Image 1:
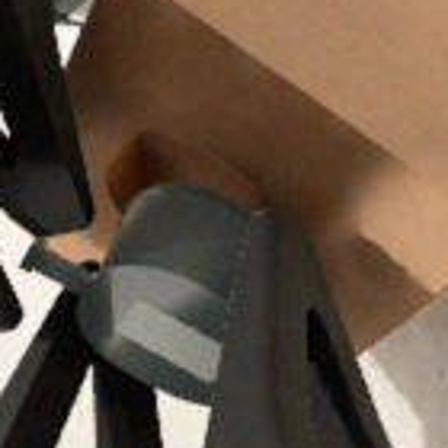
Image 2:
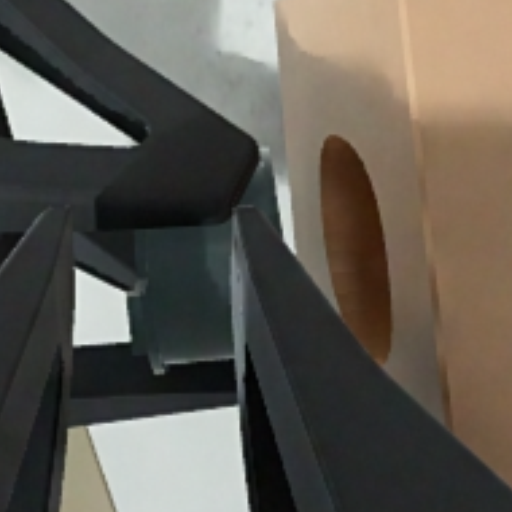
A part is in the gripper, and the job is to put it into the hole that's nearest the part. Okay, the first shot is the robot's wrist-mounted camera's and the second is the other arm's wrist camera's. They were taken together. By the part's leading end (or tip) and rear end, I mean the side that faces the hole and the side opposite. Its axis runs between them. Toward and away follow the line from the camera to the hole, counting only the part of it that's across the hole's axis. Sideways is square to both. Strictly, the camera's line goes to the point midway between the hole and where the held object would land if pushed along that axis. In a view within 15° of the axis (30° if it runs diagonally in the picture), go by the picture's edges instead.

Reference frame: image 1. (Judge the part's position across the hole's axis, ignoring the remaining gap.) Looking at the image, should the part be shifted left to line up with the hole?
Yes
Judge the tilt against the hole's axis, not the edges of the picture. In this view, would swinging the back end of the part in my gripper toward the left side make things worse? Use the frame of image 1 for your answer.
No
